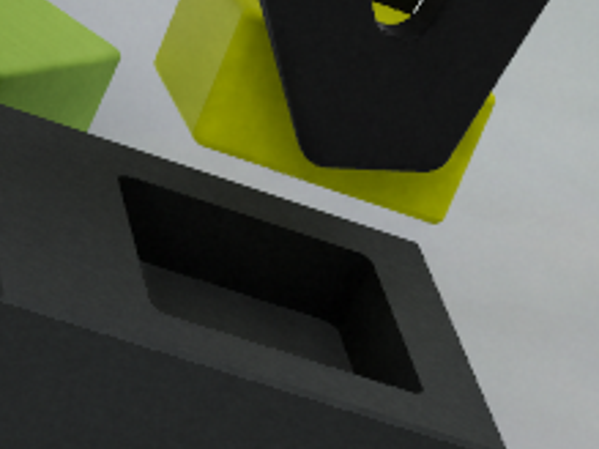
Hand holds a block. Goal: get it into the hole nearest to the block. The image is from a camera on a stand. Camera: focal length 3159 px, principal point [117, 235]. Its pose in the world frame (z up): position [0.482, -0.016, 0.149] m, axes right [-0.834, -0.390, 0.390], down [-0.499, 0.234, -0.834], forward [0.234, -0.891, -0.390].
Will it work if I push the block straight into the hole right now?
Not yet. Swing the block's top 3.0 deg right and 7.5 deg closer to the camera, pivoting on its leading end. Move the block 4 mm right and 10 mm closer to the camera. Then slide it straight in.

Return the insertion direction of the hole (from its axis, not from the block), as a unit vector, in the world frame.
[0.00, 0.00, -1.00]

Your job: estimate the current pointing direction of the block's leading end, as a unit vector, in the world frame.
[-0.08, 0.12, -0.99]

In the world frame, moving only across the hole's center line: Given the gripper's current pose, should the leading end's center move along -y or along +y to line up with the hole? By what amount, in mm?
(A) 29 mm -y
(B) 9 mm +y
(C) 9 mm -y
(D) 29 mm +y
B

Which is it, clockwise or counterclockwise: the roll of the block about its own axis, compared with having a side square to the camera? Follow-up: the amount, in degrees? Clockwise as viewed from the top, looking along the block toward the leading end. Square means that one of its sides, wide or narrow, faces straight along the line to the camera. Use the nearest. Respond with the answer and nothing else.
counterclockwise, 17.4 deg

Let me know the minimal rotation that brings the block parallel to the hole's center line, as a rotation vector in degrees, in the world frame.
[-7, -5, 0]
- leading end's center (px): [292, 145]
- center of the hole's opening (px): [266, 281]
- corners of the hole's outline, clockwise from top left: [115, 171], [370, 256], [426, 397], [151, 309]
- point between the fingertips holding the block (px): [339, 123]
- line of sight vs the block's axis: 77.4 deg
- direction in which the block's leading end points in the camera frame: [-0.37, 0.89, 0.26]
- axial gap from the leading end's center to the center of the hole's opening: 11 mm
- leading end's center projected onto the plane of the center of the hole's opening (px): [250, 231]
